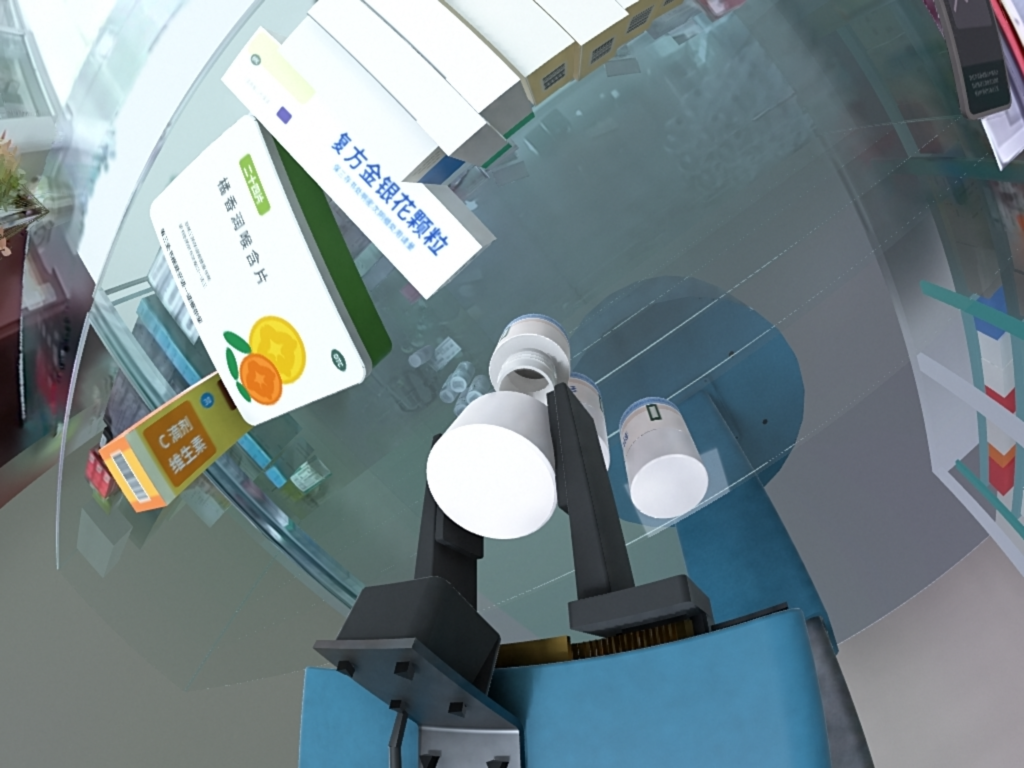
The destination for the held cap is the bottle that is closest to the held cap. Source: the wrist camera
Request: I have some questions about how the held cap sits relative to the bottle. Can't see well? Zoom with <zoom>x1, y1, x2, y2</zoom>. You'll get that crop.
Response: <zoom>390, 340, 630, 580</zoom>
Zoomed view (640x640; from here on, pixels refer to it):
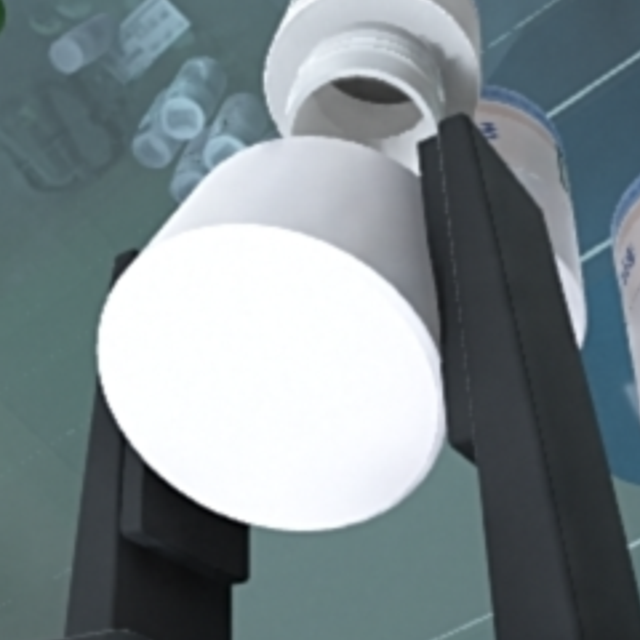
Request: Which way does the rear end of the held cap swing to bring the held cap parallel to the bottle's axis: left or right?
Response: Right
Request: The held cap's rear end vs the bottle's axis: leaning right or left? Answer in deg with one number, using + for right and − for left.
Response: -8
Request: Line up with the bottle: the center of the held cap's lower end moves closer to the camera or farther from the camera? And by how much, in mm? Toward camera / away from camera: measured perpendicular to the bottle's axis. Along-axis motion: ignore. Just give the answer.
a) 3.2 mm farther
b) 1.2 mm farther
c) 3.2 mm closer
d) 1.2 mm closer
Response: a
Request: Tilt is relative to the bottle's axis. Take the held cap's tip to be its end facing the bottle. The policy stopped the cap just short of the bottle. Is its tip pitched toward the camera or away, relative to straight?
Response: Its tip is pitched away from the camera.
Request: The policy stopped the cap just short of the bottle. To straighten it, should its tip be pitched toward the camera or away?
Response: Its tip should be pitched toward the camera.
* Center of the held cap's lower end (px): (323, 281)
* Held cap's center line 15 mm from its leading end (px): (292, 340)
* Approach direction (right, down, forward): [0.12, -0.40, 0.91]
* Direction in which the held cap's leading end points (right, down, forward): [0.24, -0.34, 0.91]
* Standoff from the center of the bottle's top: 50.3 mm
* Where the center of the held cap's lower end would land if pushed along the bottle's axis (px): (359, 122)
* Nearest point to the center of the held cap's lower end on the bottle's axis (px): (324, 303)
